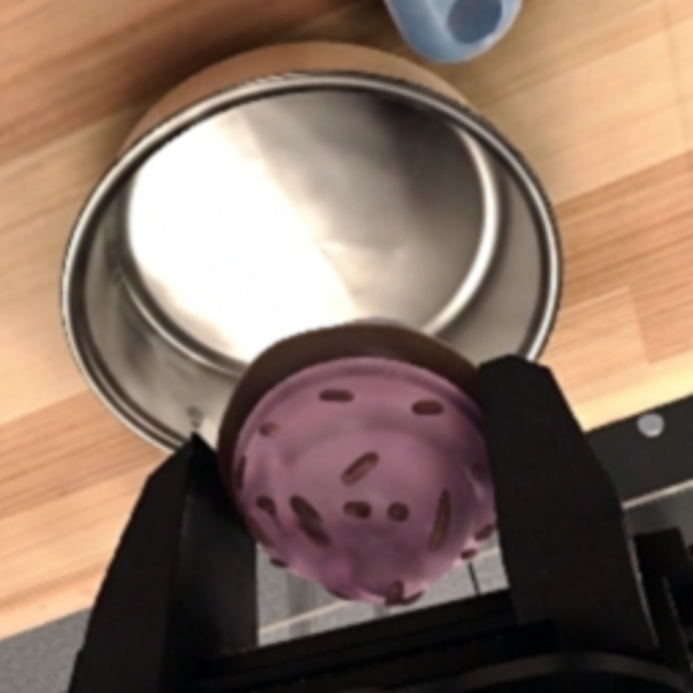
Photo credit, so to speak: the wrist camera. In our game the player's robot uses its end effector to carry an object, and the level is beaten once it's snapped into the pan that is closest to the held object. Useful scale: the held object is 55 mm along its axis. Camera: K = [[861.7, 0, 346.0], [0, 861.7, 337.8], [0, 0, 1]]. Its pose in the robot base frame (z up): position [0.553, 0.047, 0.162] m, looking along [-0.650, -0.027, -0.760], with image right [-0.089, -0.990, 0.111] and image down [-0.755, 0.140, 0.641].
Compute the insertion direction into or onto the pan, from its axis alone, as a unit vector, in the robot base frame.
[0.00, 0.00, -1.00]
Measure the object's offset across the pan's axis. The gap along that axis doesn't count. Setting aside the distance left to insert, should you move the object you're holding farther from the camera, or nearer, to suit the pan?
Nearer
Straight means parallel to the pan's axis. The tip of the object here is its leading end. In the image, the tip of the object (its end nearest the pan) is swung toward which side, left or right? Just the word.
right
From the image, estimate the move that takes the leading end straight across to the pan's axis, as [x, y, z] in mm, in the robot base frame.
[11.6, 8.4, 0.0]
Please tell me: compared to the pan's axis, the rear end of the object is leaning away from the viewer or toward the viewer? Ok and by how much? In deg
15° toward
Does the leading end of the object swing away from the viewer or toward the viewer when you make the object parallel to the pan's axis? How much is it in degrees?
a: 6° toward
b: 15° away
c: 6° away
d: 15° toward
d
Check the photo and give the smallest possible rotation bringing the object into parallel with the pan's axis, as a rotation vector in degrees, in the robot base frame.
[10, -14, 0]
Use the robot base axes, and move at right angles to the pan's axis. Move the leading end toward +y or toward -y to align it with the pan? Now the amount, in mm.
8.4 mm +y
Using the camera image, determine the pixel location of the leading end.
(376, 383)
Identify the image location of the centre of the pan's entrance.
(323, 312)
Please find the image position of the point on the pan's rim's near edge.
(281, 95)
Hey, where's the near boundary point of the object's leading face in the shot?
(368, 313)
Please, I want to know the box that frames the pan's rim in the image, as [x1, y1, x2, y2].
[86, 91, 546, 468]
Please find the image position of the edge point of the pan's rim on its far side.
(353, 464)
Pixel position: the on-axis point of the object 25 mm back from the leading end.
(368, 455)
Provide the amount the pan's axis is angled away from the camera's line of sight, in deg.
39
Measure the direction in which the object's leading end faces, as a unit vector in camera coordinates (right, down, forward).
[0.09, -0.45, 0.89]
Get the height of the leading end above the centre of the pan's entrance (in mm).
10.0
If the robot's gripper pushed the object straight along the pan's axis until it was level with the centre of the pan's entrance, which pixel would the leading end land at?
(369, 350)
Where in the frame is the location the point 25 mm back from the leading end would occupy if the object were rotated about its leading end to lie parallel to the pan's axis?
(395, 479)
